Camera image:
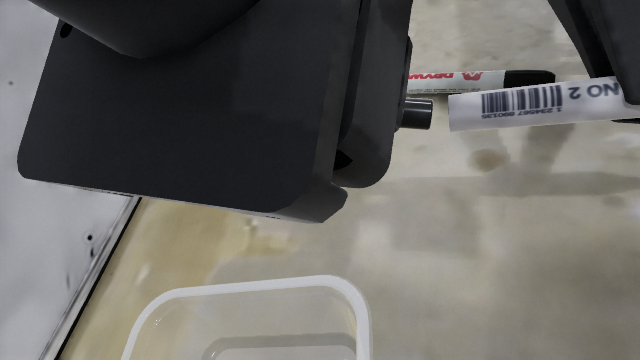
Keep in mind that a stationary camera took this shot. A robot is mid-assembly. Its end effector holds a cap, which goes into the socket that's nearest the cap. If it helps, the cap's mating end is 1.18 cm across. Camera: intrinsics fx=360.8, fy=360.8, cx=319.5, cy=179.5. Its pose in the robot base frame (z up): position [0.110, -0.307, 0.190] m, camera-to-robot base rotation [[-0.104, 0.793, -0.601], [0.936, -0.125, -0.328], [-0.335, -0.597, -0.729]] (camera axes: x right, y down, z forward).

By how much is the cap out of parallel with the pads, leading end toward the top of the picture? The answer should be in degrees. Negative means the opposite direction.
+1

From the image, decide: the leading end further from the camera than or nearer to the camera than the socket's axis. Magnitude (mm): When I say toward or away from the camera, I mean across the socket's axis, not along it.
Can't tell exactly from this view: somewhere between 15 mm nearer and 13 mm further. I'd look again from closer, or from another side.

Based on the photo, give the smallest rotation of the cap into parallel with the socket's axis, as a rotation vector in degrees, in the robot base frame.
[13, -1, 0]

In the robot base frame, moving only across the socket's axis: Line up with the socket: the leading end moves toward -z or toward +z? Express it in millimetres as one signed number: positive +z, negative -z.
-1

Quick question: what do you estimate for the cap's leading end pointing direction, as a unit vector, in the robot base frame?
[0.12, 0.97, -0.23]

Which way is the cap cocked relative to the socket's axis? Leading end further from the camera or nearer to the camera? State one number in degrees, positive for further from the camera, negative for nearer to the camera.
+9

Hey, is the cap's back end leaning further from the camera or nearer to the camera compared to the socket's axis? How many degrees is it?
9 deg nearer

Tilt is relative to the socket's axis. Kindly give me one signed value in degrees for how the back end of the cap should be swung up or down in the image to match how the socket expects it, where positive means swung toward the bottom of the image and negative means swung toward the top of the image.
+10°

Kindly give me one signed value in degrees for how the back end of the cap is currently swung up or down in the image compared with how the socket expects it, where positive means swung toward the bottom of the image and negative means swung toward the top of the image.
-10°
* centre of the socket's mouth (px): (449, 114)
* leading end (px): (431, 114)
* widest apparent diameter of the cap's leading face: 31 px
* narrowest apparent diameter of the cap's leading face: 2 px
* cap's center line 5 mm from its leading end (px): (417, 113)
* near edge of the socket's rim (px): (448, 114)
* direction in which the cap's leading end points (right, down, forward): [0.97, 0.11, -0.22]
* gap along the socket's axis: 7 mm
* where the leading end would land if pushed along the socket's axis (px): (449, 113)
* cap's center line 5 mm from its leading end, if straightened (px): (417, 116)
